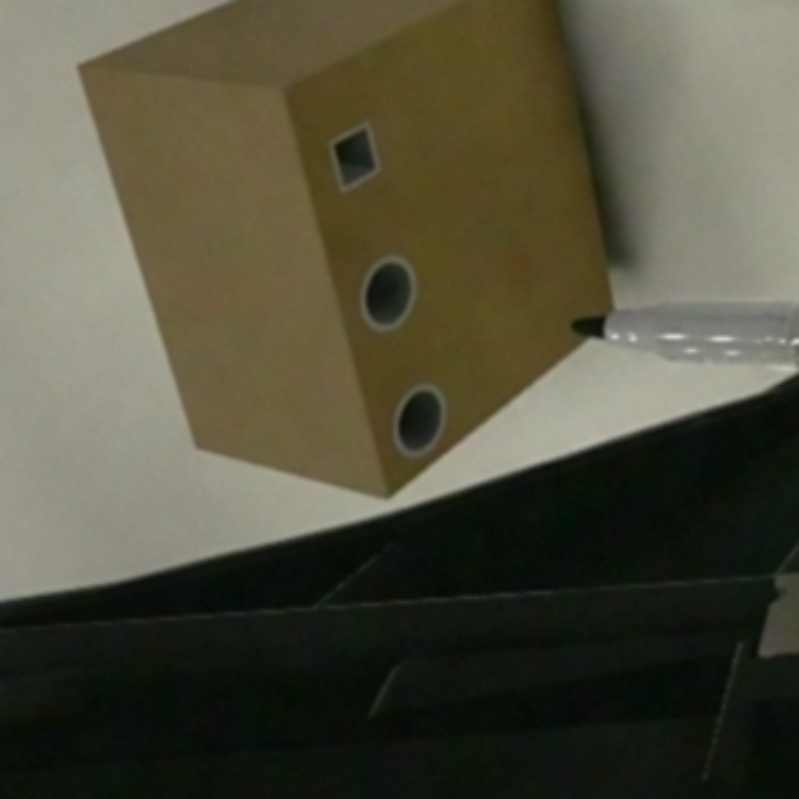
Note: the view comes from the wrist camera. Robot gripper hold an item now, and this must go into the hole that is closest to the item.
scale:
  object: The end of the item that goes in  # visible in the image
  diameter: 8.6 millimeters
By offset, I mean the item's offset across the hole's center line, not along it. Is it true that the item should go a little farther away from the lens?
Yes
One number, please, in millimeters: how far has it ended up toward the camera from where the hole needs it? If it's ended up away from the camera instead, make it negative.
+2.2 mm
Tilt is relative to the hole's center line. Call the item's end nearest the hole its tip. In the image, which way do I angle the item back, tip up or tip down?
Tip up
